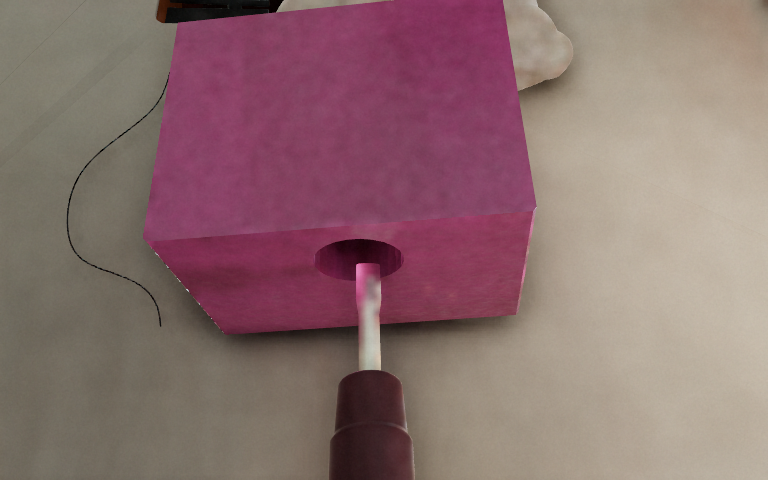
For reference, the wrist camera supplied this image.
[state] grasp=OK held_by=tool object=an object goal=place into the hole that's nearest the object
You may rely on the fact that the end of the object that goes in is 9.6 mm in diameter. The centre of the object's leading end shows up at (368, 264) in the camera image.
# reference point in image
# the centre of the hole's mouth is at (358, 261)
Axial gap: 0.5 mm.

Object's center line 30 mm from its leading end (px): (371, 437)
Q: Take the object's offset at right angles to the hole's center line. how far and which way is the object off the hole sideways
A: 1.5 mm right
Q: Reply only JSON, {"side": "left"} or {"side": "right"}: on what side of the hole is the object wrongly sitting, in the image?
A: {"side": "right"}
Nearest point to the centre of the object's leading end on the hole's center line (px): (358, 264)
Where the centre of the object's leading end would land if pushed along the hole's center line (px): (367, 261)
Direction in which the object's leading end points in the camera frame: [-0.03, -0.75, 0.66]
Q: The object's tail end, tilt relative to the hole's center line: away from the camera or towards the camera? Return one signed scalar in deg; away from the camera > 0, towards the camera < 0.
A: -12.3
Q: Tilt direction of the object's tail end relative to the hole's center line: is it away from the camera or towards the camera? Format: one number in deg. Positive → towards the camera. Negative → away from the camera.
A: 12.3
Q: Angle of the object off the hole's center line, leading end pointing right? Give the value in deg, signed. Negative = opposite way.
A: 0.3
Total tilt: 12.3°
